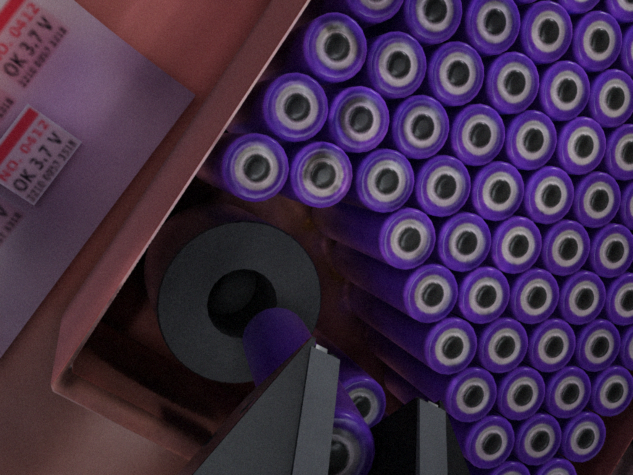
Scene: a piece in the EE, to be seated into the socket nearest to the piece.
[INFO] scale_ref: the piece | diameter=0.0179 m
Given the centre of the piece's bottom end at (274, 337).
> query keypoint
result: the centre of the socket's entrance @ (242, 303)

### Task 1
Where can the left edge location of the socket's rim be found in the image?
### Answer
(206, 306)
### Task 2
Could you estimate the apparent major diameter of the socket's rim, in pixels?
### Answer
71 px
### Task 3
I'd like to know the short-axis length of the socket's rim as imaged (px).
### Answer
66 px
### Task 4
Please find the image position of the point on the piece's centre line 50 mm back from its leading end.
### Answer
(313, 421)
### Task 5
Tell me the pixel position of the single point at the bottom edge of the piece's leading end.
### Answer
(274, 368)
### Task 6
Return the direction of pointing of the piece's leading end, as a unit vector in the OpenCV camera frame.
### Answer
[-0.22, -0.20, 0.96]
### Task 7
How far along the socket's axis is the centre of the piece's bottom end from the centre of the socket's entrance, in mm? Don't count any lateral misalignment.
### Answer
12.9 mm
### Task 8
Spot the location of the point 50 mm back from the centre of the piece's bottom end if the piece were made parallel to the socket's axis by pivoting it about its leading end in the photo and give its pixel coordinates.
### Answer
(336, 408)
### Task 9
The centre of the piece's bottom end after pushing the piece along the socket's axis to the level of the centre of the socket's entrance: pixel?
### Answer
(263, 324)
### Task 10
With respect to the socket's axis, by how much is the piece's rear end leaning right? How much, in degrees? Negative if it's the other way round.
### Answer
-6
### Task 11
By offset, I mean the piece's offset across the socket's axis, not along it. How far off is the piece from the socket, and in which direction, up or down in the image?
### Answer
6.9 mm down
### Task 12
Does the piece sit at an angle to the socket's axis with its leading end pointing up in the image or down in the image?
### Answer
Up
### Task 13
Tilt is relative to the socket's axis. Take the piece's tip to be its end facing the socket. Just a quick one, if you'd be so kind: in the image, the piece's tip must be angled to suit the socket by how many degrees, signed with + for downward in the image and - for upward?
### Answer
+2°
